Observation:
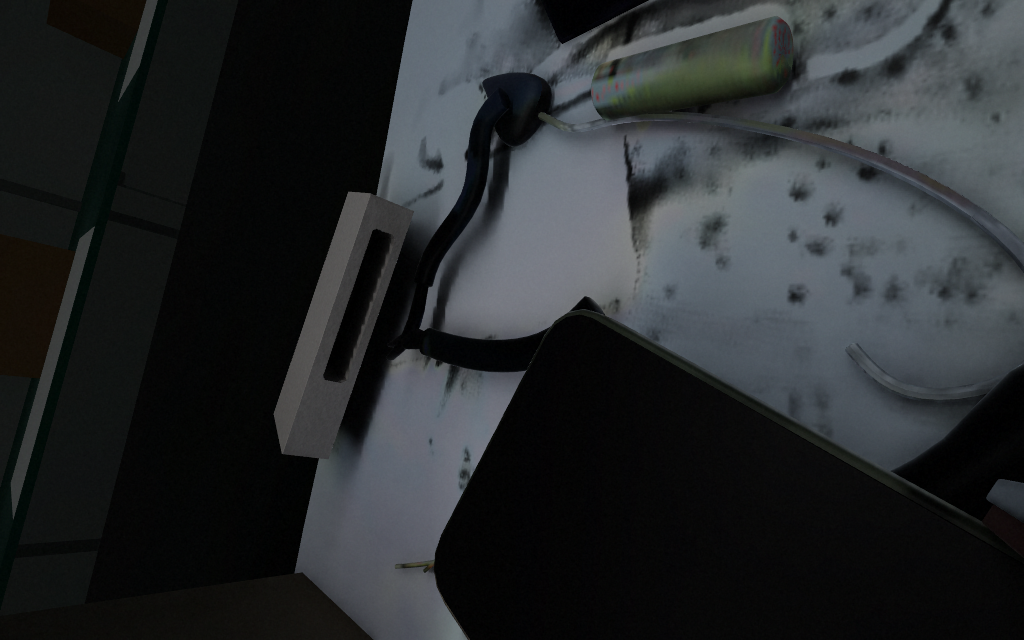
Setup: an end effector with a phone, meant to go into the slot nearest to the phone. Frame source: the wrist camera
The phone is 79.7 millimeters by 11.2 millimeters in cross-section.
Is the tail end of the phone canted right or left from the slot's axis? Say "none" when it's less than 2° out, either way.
right

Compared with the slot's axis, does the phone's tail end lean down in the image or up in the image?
down

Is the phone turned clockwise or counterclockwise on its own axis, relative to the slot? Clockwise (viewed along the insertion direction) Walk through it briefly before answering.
Across its leading end, its midline runs from (444, 550) to (564, 319)
Matched to the slot, that would run from (448, 549) to (560, 318)
So it's rolled about 3° clockwise
Final answer: clockwise

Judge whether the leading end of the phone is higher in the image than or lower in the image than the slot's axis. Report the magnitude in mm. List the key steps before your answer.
Leading end at (502, 439), slot at (359, 307)
Gap along the axis ≈ 154.3 mm
Pushed straight in, it lands at (362, 309)
Its miss has a component of 2.4 px down in the image
Scale that way ≈ 1.92 px/mm
Offset = 2.4 / 1.92 = 1.2 mm
Final answer: 1.2 mm lower

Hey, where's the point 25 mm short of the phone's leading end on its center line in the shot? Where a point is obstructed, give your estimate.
(569, 504)

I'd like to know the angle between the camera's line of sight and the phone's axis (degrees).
54

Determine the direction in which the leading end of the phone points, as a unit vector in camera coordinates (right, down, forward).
[-0.60, -0.41, 0.68]

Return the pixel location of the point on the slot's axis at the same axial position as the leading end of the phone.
(496, 436)
